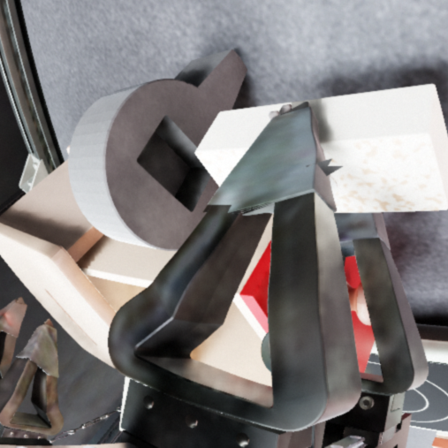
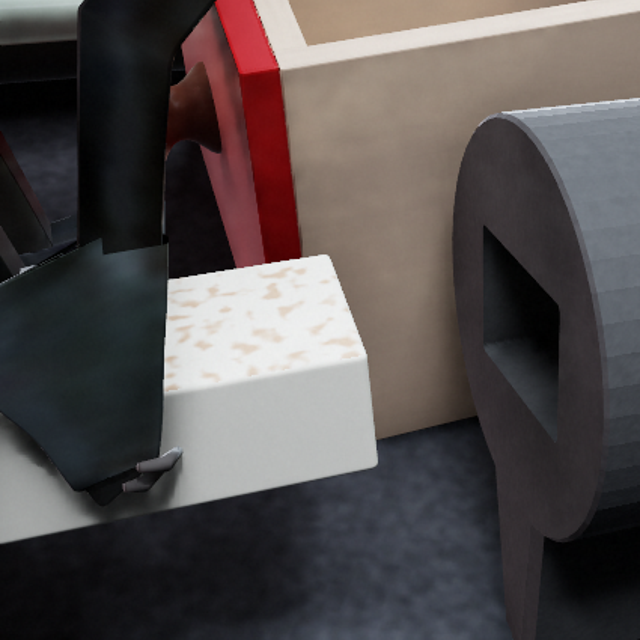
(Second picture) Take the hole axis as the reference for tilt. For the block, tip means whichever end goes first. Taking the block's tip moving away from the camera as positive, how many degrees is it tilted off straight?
-5°
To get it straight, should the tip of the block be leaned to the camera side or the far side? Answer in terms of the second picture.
Lean it 5° to the far side.
